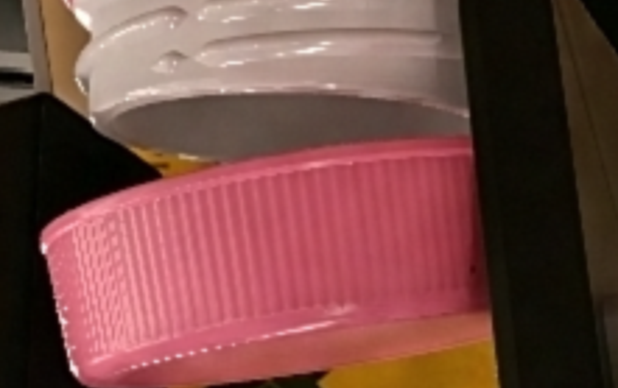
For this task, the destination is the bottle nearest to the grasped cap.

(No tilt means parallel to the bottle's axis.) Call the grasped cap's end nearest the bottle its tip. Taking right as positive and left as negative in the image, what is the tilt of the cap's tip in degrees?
-10.5°
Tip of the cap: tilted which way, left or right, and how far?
10.5° to the left
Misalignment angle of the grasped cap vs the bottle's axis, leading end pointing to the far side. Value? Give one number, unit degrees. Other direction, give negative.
1.4
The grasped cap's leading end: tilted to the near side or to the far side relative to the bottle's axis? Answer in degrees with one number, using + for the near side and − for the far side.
-1.4
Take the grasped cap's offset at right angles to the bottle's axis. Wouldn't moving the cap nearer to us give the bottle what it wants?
No
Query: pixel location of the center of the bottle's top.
(297, 133)
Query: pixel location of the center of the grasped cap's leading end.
(298, 203)
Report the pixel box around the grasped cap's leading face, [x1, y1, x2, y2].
[42, 134, 559, 257]
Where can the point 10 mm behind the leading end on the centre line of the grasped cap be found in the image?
(319, 328)
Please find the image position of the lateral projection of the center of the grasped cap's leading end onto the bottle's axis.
(295, 211)
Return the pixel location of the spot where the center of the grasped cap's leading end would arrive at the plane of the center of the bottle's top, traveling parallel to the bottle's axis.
(301, 122)
